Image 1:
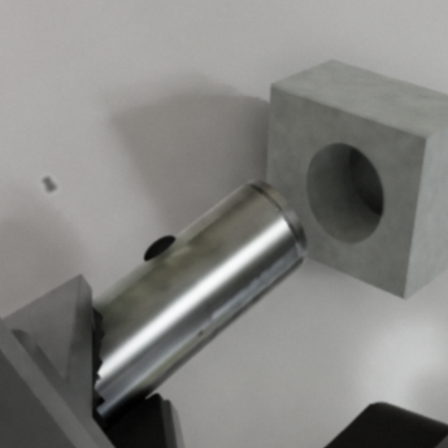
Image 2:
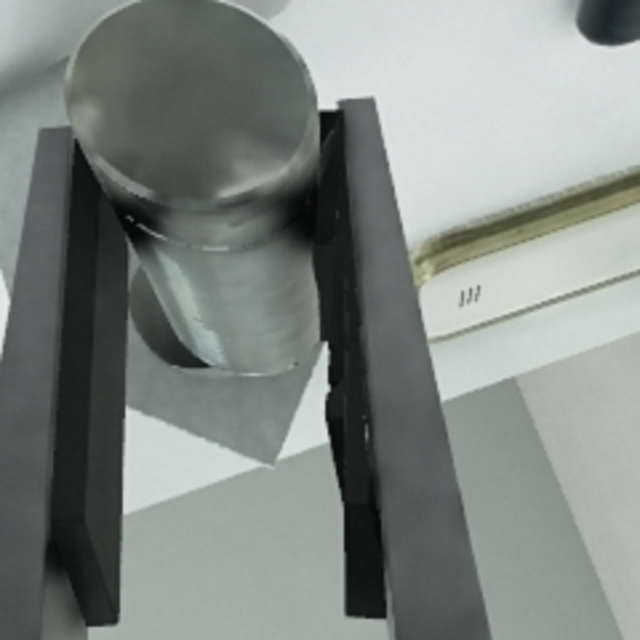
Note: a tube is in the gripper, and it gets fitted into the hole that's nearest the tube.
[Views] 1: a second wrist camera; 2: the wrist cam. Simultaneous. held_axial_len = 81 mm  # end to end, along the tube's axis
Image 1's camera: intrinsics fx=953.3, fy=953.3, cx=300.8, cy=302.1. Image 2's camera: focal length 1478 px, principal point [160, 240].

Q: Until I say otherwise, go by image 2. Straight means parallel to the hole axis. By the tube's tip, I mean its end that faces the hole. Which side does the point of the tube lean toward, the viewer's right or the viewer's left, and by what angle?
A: The viewer's right, 13°
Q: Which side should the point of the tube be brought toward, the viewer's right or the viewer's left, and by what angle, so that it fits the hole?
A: The viewer's left, 13°
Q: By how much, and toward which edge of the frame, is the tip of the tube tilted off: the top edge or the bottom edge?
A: 17° toward the bottom edge
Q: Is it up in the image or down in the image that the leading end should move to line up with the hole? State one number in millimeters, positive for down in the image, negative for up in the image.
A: +0.5
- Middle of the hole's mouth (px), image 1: [344, 194]
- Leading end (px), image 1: [277, 224]
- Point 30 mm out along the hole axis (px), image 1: [262, 241]
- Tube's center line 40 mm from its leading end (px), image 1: [130, 335]
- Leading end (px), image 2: [244, 308]
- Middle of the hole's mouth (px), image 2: [205, 306]
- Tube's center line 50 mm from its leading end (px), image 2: [225, 190]
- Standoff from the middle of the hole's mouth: 23.7 mm
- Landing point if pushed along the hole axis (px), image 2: [215, 303]
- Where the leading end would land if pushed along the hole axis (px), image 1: [340, 188]
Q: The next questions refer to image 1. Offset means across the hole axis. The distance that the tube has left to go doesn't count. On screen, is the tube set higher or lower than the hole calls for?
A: higher
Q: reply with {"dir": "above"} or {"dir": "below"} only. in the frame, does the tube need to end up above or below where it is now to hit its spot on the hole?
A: {"dir": "below"}
